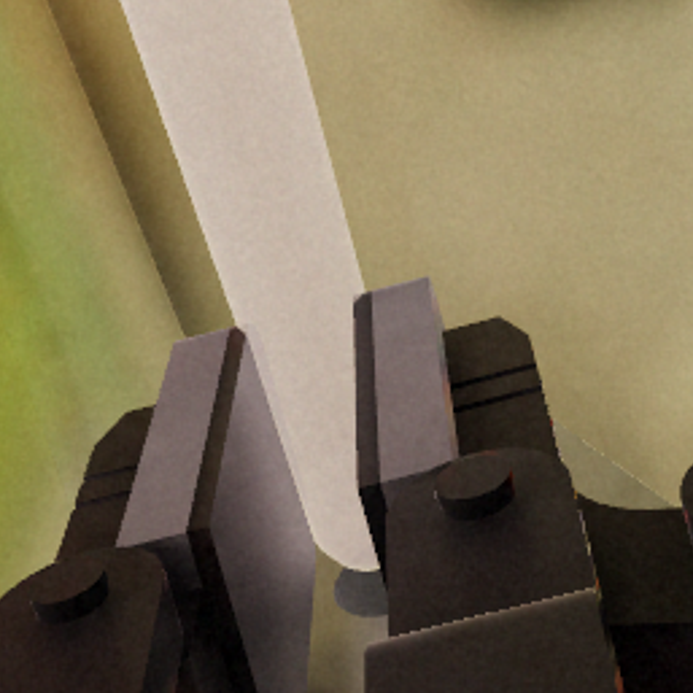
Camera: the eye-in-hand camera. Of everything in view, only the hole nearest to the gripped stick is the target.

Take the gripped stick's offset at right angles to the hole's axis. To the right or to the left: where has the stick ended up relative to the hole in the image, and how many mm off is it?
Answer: To the left, 1.8 mm
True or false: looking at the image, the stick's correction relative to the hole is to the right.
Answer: True
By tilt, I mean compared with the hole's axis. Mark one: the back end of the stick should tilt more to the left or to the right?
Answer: left
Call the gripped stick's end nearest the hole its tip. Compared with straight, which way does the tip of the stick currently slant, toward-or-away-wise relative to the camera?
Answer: Away from the camera
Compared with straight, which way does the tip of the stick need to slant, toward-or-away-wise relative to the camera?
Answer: Toward the camera
